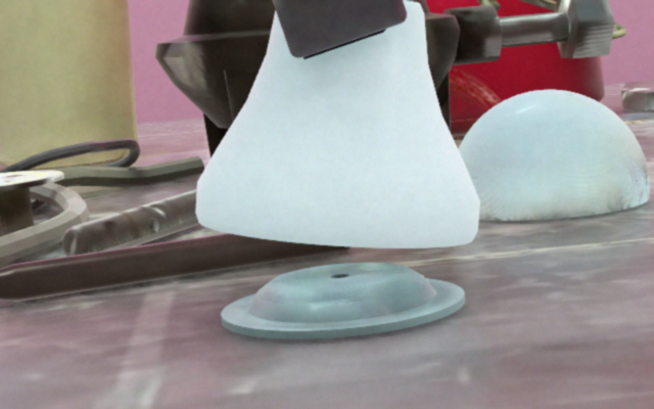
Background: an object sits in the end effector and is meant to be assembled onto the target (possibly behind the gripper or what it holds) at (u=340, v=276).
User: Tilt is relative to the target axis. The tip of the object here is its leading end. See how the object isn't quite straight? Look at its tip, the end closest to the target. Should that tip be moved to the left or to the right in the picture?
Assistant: Right

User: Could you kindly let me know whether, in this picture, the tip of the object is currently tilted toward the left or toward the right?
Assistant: The tip is tilted toward the left.

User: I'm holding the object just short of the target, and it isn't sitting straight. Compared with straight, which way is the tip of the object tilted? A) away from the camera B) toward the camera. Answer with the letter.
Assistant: B

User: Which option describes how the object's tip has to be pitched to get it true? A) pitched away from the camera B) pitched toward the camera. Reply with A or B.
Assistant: A
